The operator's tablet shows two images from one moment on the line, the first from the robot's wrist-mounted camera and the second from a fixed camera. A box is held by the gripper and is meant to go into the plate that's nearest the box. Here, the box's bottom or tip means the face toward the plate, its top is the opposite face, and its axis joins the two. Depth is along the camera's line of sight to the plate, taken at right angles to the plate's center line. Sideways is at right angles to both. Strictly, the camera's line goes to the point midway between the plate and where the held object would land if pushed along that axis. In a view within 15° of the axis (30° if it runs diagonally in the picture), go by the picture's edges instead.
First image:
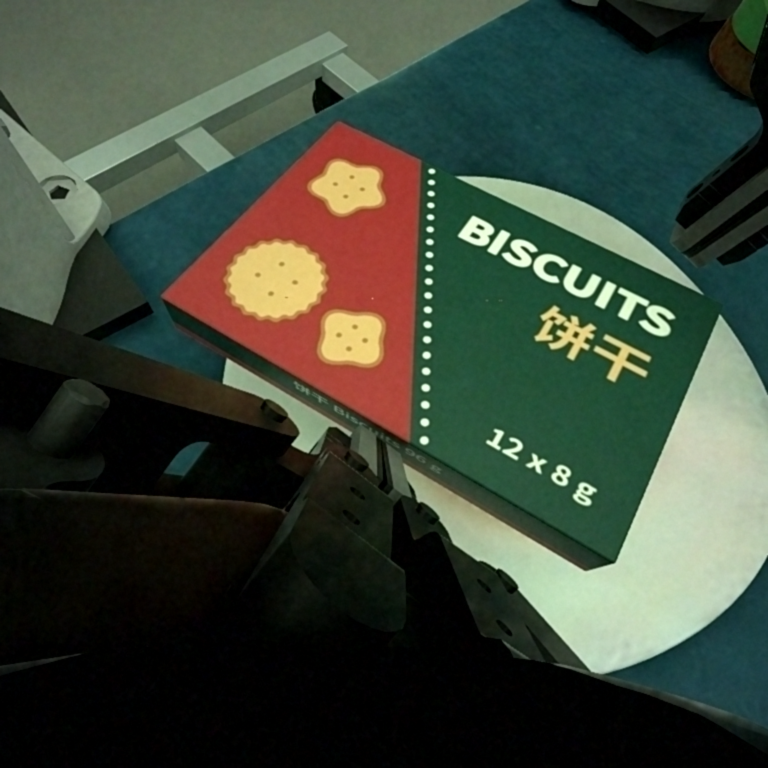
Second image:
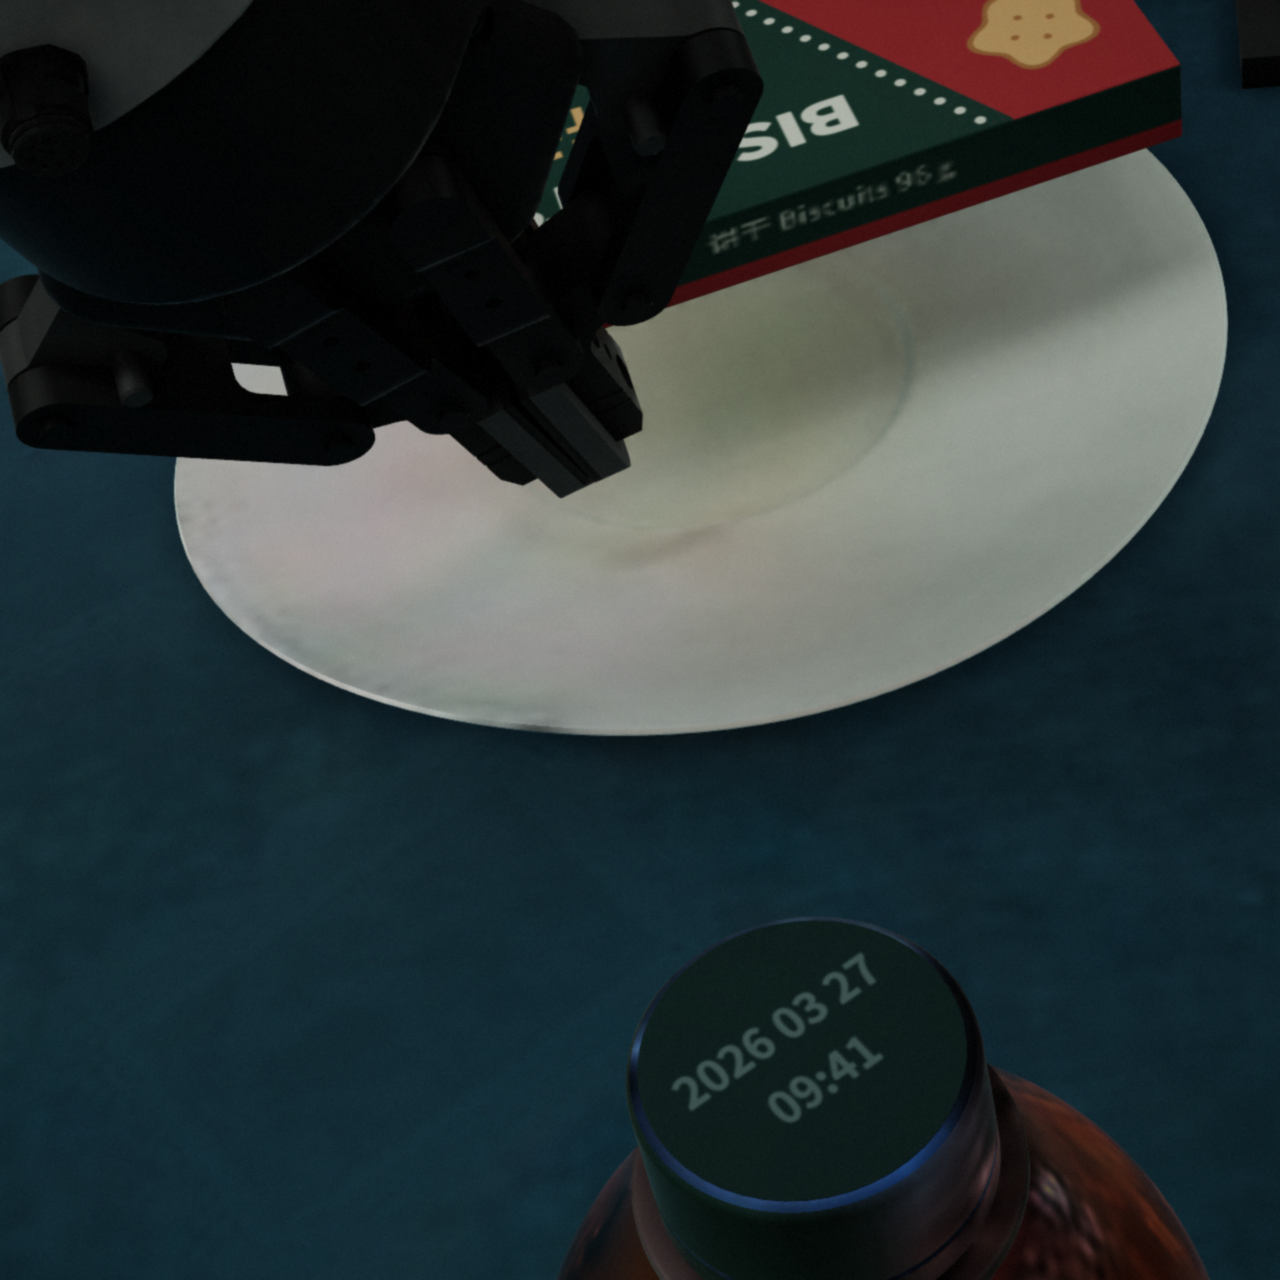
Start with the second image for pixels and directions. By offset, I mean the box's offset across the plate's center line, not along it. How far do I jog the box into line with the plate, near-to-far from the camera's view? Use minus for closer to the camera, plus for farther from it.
-19.0 mm
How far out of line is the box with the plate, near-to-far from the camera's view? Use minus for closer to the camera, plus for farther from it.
+19.0 mm
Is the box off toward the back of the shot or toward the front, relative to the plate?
Toward the back
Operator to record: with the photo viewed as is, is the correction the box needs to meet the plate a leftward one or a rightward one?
Leftward
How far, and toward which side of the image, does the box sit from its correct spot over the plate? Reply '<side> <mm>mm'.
right 25.2mm
